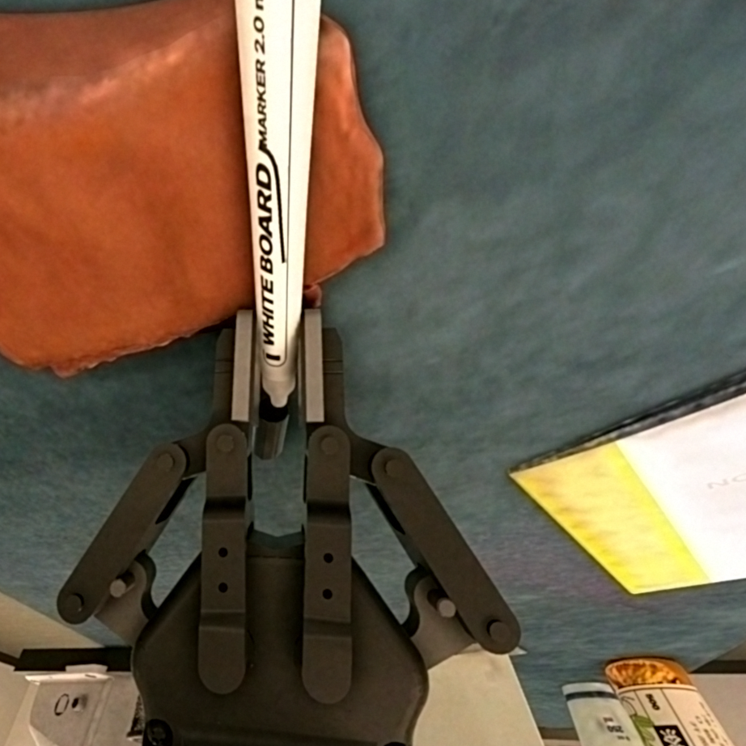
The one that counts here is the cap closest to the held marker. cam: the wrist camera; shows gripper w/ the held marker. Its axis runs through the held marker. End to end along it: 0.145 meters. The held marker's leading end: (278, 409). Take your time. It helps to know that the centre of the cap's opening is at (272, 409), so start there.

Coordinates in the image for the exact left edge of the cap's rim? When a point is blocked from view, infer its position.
(257, 407)

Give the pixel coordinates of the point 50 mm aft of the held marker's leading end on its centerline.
(278, 316)

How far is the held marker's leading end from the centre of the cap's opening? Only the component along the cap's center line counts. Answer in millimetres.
3.5 mm

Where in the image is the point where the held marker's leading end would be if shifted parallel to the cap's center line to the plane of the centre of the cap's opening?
(278, 414)

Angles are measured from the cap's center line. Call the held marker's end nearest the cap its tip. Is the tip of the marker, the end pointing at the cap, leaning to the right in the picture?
Yes

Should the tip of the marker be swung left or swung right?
It should be swung left.

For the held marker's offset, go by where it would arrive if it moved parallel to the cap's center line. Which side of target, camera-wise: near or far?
Near.

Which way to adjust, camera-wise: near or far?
Far.

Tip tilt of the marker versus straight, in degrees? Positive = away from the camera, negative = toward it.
+2°

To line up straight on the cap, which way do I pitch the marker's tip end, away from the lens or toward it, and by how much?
Toward the lens, 2°
